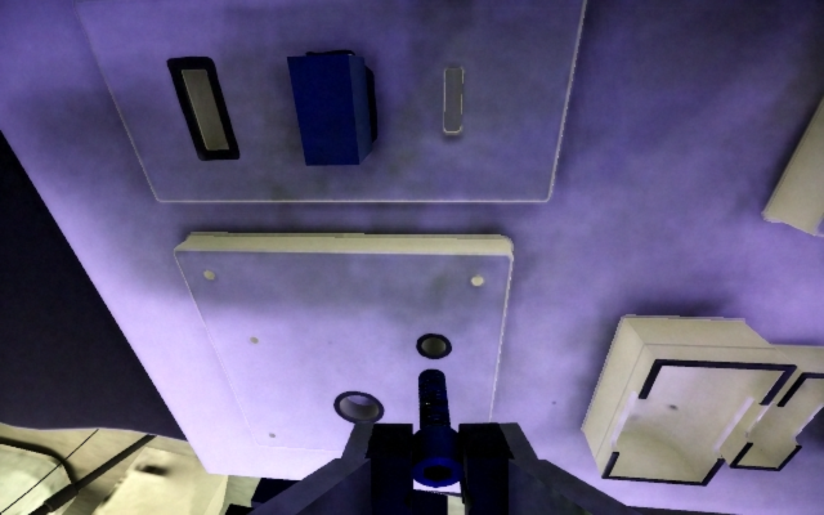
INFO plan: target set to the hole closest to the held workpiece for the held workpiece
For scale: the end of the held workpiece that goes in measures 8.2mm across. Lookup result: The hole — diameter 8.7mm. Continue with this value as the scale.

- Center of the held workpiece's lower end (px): (431, 376)
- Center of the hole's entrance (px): (433, 346)
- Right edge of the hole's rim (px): (446, 347)
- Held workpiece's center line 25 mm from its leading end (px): (436, 460)
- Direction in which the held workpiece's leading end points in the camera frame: [0.00, -0.49, 0.87]
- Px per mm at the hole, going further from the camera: 2.0
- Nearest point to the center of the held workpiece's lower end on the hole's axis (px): (432, 388)
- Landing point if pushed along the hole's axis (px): (433, 335)

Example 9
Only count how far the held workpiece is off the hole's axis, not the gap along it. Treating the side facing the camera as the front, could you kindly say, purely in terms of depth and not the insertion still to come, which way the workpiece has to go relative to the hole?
Toward the back

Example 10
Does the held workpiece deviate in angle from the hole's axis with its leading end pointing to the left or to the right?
Left
